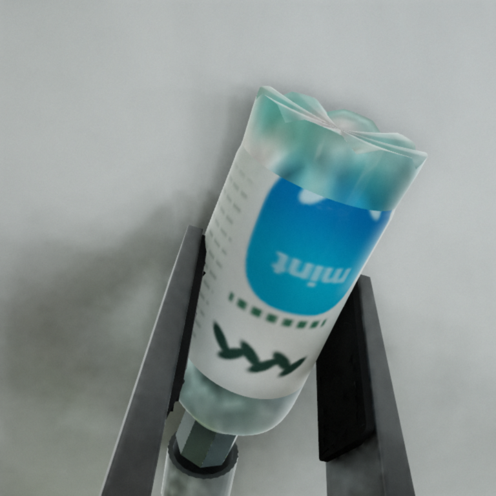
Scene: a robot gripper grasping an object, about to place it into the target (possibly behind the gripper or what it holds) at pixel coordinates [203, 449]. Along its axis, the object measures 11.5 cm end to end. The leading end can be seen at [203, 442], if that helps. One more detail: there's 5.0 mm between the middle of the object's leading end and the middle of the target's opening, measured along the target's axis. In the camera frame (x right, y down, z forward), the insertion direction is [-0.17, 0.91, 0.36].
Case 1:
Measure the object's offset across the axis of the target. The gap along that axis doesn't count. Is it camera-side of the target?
Yes.
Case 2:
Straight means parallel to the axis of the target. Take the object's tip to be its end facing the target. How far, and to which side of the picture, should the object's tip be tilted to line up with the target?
9° to the right
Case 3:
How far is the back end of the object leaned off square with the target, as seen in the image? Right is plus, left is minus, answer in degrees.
9°
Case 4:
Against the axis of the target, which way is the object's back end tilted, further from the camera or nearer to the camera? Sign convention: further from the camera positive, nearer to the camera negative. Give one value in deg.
-5
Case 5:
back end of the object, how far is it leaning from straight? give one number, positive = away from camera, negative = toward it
-5°
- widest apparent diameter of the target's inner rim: 60 px
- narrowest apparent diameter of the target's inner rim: 47 px
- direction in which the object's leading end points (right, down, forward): [-0.33, 0.84, 0.44]
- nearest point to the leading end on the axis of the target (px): [205, 438]
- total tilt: 11°
